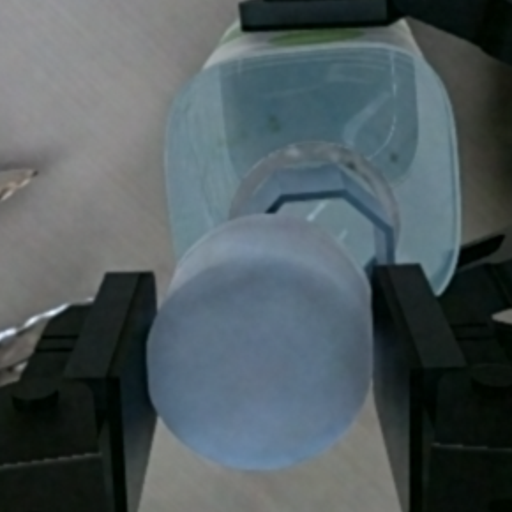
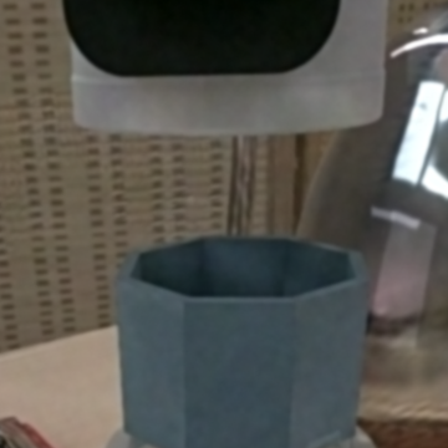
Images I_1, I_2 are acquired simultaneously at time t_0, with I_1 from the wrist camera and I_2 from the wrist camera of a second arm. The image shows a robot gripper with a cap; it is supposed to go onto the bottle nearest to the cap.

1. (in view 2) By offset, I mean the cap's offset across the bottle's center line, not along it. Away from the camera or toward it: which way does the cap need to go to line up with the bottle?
toward
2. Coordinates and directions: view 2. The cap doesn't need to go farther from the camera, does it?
No, it doesn't.
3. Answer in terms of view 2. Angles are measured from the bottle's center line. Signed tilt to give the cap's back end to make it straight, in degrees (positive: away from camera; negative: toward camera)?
-2°
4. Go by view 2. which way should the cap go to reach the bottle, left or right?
right
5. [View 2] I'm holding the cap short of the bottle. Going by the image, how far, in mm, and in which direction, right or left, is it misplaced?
1.9 mm, left
